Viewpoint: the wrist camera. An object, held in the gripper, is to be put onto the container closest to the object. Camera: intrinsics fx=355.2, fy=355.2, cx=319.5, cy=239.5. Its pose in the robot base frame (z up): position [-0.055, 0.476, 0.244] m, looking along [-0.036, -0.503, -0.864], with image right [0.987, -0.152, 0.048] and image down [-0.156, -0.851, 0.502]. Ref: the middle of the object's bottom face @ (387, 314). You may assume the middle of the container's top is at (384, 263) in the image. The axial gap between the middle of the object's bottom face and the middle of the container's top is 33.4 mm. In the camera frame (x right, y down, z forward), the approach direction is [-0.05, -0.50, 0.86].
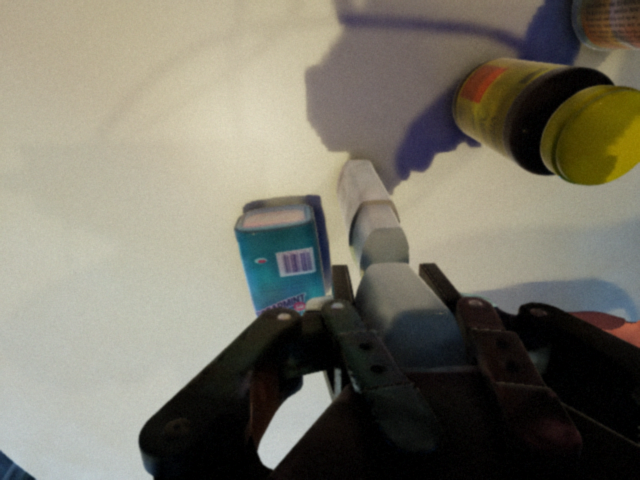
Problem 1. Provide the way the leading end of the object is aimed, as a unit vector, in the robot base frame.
[-0.05, -0.26, -0.96]
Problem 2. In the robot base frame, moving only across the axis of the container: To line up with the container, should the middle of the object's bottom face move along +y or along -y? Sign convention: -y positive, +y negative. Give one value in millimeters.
-2.2
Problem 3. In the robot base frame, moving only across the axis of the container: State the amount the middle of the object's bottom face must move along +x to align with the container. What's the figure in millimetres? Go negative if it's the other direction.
5.9
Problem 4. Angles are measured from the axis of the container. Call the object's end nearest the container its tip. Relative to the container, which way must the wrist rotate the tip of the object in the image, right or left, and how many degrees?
Right, 6 degrees
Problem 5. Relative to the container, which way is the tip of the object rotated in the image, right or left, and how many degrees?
Left, 6 degrees
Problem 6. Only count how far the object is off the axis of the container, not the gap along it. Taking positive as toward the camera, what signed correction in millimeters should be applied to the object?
+1.0 mm
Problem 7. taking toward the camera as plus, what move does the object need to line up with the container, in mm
+1.0 mm
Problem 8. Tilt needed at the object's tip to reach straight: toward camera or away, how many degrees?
Toward, 15°
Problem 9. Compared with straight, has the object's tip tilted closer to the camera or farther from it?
Farther from the camera.
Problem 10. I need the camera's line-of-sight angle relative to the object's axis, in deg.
29 deg
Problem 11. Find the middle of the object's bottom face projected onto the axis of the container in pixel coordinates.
(401, 308)
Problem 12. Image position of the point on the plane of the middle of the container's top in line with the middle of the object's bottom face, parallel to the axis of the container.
(373, 268)
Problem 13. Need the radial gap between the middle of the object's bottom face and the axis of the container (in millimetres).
6.3 mm
